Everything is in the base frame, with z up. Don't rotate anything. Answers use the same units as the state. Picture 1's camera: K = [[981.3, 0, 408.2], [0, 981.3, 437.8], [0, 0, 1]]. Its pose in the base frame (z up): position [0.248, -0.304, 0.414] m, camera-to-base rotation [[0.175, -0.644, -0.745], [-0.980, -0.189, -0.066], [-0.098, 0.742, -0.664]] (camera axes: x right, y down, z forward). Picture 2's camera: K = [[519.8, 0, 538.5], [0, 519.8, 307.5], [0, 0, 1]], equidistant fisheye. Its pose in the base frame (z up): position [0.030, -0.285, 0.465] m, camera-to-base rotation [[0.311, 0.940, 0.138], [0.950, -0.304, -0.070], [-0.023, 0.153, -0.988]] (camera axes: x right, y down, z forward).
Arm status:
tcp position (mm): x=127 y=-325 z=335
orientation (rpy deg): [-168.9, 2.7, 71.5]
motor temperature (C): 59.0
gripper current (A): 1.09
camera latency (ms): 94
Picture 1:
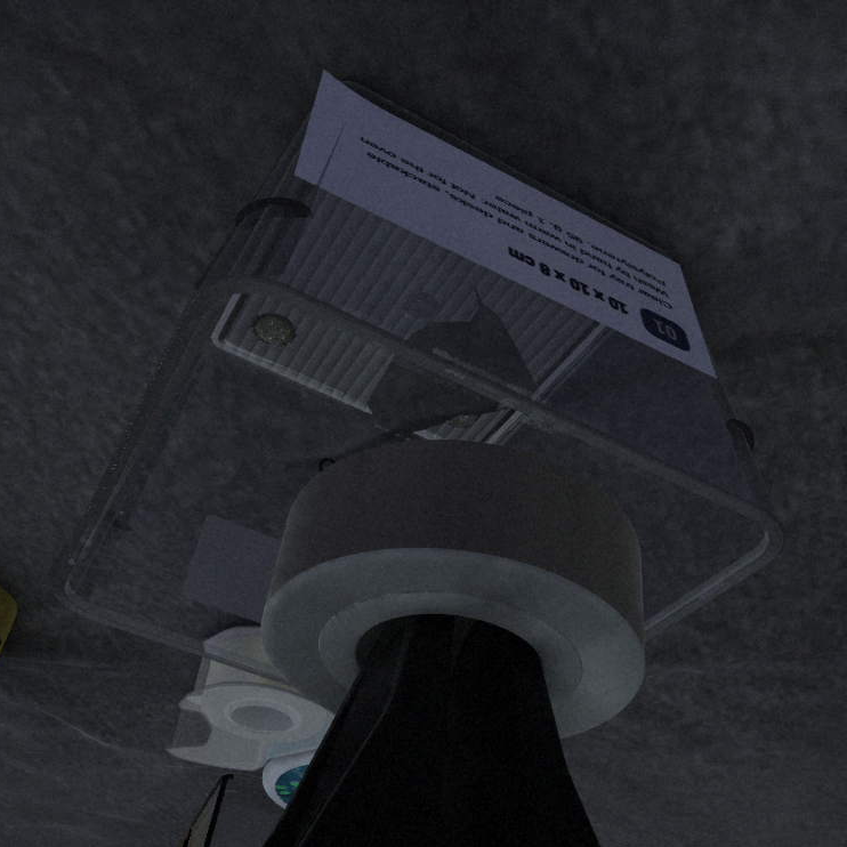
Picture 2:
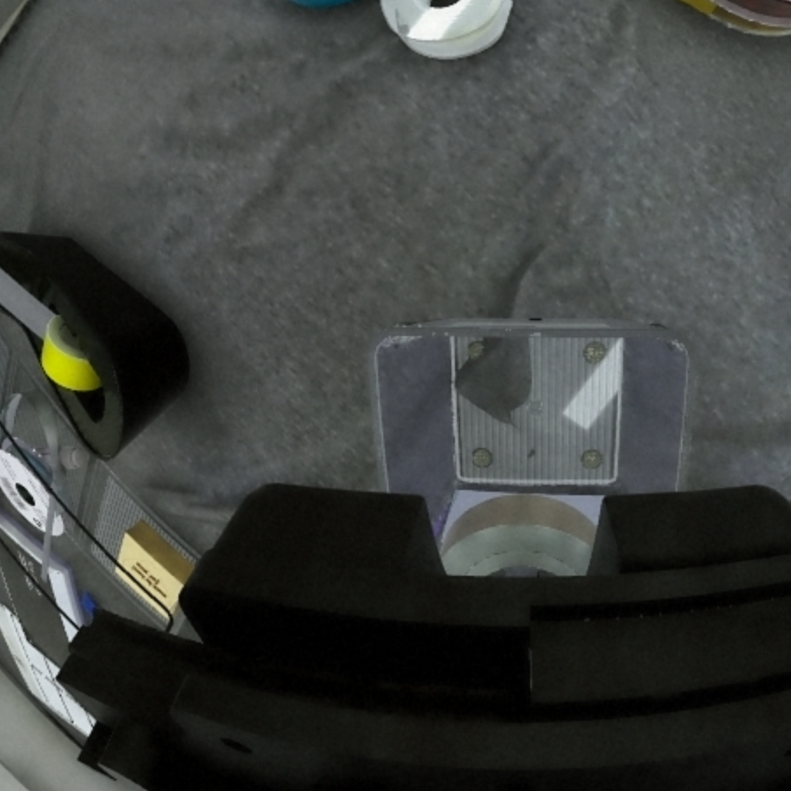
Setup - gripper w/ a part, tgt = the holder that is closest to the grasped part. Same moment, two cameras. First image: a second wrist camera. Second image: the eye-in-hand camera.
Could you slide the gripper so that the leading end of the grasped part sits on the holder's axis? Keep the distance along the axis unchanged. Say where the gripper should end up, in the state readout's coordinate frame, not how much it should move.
x=104 y=-316 z=335
